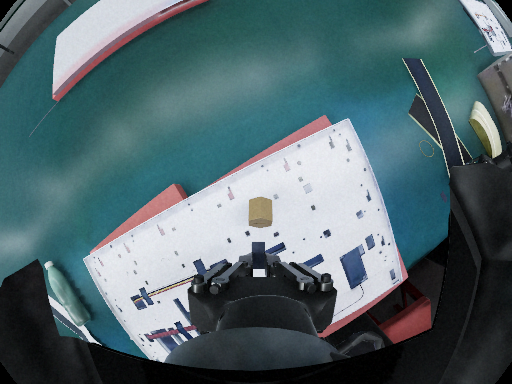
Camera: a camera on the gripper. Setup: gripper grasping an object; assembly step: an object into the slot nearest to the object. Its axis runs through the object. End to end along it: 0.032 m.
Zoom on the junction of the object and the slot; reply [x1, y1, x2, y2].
[220, 190, 320, 290]
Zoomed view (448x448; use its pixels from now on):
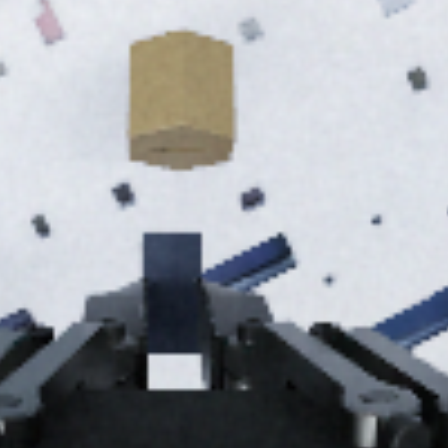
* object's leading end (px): (171,231)
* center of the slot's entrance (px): (180,149)
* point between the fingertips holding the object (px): (171,288)
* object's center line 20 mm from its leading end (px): (171,308)
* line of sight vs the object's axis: 77 degrees
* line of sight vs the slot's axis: 67 degrees
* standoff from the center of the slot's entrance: 25 mm
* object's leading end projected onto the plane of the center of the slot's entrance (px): (172,141)

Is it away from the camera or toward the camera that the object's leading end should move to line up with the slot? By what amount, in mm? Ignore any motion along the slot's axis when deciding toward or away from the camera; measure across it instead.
Hard to tell from this view: probably between 3 mm away and 17 mm away. I'd look again from closer, or from another side.

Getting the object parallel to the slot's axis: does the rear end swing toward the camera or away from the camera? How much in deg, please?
5 degrees toward

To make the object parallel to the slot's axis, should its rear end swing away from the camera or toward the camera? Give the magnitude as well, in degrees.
5 degrees toward
